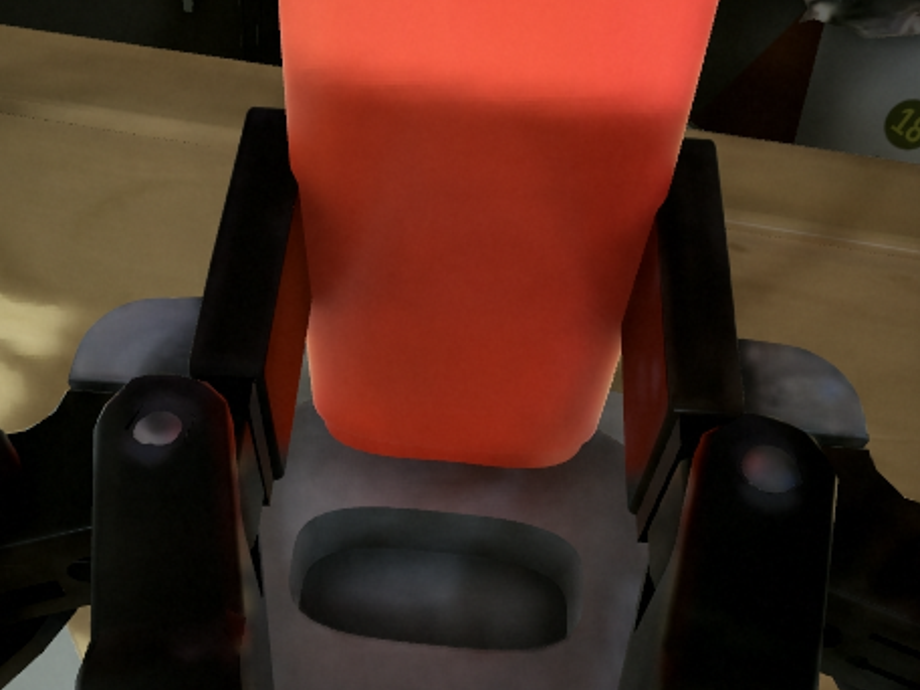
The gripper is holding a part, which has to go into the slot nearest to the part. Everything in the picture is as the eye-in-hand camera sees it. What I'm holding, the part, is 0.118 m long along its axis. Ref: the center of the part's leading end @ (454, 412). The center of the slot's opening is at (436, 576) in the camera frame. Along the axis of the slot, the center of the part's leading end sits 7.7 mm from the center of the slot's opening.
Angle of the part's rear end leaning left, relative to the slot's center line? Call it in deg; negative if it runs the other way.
0
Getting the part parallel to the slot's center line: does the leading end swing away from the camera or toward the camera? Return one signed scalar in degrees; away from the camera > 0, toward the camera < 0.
1
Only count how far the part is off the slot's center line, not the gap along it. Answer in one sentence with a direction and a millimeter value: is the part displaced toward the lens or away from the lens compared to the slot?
It is displaced 24 mm away from the lens.
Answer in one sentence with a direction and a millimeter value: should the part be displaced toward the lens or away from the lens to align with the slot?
It should be displaced 24 mm toward the lens.
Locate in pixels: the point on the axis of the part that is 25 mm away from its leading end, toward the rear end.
(462, 320)
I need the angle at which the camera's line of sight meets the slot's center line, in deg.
20°
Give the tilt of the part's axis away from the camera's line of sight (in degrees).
29°
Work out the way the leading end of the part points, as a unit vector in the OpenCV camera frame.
[-0.01, 0.52, 0.85]
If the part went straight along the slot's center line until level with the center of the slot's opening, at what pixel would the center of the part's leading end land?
(451, 435)
